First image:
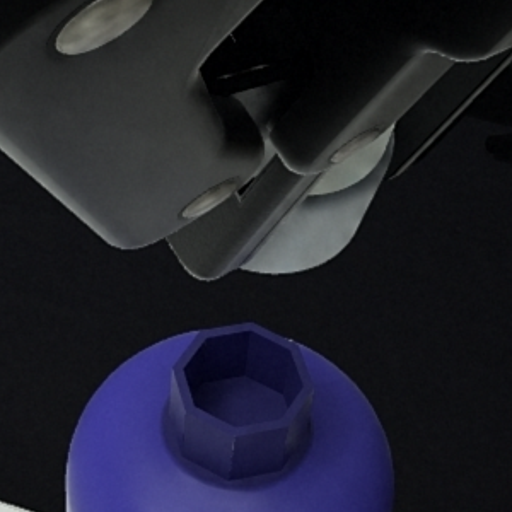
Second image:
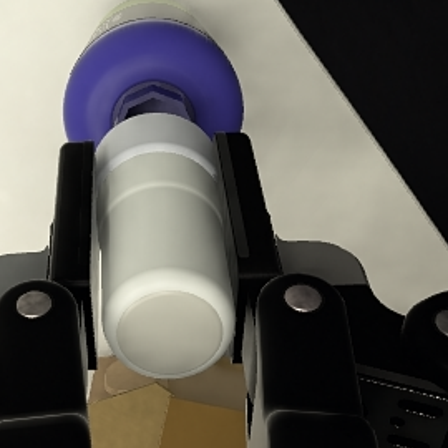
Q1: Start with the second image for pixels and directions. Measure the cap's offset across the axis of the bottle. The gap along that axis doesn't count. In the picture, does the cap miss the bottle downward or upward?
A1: It misses upward in the picture.

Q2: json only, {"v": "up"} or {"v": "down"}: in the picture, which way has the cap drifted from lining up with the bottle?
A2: {"v": "up"}

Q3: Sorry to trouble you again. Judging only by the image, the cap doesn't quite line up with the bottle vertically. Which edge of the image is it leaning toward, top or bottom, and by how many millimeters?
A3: Top, 0.8 mm

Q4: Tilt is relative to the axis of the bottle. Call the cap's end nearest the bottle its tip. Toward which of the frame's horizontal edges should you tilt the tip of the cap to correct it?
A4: Toward the bottom edge

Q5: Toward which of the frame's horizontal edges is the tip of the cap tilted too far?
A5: Toward the top edge

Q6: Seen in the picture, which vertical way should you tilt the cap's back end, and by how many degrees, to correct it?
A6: Up, 12°

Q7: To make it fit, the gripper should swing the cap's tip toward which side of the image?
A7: Right
